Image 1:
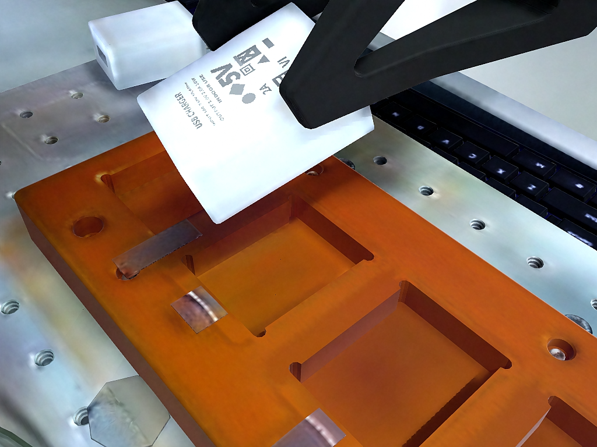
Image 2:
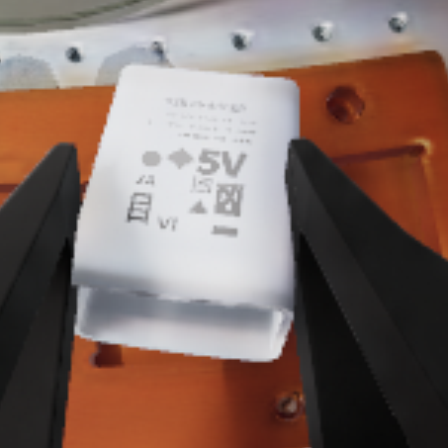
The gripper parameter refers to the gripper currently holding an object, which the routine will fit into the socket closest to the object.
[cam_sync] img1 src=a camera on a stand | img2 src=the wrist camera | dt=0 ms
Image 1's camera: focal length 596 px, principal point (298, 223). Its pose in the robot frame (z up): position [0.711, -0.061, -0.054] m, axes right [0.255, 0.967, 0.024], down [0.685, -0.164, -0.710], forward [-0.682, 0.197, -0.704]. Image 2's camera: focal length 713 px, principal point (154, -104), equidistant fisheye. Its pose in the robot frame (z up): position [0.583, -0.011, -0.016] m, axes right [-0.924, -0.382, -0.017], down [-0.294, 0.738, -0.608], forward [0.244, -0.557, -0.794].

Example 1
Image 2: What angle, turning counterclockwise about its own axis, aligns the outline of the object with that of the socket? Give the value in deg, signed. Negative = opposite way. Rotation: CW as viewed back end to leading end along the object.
13
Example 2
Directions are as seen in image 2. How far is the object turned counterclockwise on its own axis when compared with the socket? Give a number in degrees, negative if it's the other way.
-13
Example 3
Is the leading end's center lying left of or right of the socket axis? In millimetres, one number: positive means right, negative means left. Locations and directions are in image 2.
5
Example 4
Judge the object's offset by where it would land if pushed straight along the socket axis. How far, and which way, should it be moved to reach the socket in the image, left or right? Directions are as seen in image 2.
5 mm left
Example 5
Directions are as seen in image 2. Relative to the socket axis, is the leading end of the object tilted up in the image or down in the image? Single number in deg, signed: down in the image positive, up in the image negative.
19
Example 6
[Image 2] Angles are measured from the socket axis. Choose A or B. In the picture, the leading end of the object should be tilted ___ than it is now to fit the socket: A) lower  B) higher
B
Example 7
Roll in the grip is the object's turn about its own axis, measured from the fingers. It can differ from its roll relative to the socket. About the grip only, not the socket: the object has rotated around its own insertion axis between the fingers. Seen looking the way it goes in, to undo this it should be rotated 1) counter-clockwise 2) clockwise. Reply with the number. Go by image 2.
1
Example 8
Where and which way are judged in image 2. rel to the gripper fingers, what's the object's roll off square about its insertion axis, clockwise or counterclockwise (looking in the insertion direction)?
clockwise
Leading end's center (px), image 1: (267, 142)
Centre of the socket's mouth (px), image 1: (278, 257)
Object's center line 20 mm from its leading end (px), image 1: (243, 87)
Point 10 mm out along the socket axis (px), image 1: (278, 235)
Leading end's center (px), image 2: (191, 239)
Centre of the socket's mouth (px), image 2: (165, 267)
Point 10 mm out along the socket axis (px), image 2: (165, 262)
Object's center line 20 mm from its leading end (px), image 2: (194, 180)
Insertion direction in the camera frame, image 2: [0.02, 0.61, 0.79]
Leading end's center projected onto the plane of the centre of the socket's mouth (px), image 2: (186, 267)
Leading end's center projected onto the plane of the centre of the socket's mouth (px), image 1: (269, 248)
